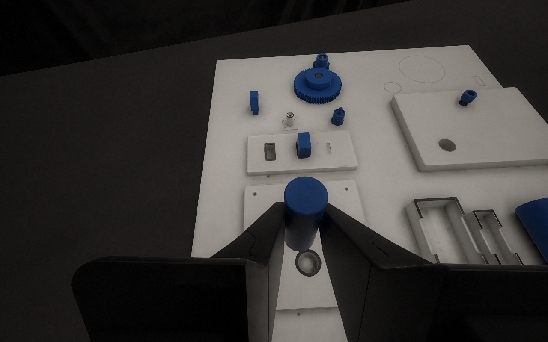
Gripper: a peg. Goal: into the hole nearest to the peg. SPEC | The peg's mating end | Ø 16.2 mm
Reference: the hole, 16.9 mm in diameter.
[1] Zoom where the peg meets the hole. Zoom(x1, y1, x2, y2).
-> zoom(240, 150, 390, 300)
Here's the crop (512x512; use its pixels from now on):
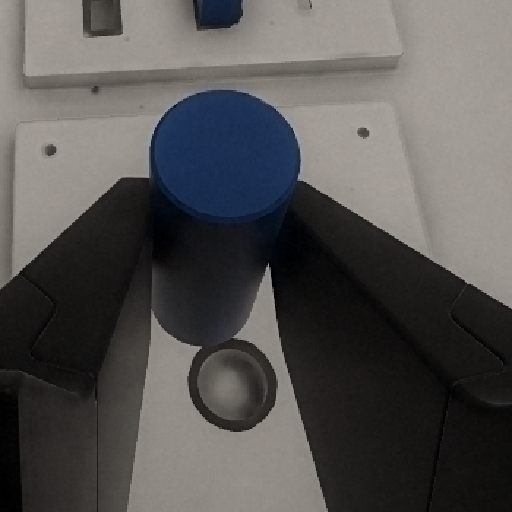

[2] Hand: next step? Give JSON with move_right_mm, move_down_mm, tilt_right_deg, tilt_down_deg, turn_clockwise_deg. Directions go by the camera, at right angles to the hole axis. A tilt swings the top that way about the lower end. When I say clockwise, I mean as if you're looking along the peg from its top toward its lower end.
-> {"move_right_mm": 12.1, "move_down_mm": -3.2, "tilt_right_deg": 0, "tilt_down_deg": 1, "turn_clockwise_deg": 0}

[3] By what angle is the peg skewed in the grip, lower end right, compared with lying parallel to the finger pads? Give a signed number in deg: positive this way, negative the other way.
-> 1
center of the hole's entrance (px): (232, 383)
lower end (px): (200, 295)
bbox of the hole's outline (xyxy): [197, 347, 267, 420]
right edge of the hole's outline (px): (267, 383)
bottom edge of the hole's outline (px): (235, 420)
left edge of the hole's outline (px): (197, 383)
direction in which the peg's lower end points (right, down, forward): [0.04, 0.54, 0.84]
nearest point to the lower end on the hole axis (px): (276, 274)
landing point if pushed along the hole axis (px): (184, 397)
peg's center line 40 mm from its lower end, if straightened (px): (217, 193)
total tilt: 1°
